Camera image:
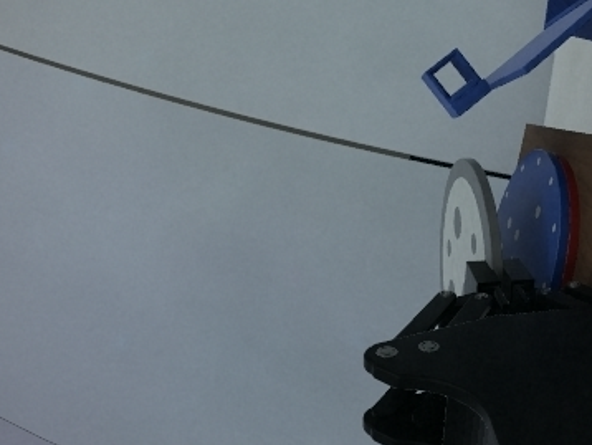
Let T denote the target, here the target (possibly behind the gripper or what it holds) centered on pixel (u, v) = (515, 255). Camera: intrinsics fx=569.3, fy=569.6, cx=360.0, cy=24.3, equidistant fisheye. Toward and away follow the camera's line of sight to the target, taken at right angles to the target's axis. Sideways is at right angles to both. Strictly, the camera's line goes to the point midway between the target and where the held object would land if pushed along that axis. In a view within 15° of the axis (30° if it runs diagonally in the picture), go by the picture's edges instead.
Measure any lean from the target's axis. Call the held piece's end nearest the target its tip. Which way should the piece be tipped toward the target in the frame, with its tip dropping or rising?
dropping

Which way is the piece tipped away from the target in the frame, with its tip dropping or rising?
rising

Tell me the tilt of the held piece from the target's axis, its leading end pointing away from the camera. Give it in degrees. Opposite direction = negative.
+1
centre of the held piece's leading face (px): (470, 267)
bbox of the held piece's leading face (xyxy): [447, 157, 503, 376]
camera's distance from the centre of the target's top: 24.6 cm
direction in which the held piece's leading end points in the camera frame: [1.00, 0.02, 0.05]
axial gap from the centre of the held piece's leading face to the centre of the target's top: 18.0 mm
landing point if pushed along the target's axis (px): (511, 274)
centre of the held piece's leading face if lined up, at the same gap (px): (474, 249)
